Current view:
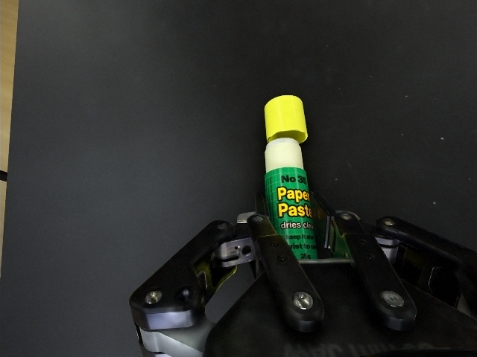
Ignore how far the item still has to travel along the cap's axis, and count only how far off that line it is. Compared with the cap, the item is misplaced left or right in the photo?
Left
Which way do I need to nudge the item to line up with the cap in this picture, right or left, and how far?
Right, 4.1 mm
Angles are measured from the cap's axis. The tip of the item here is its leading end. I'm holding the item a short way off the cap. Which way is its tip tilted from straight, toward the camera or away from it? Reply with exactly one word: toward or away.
away
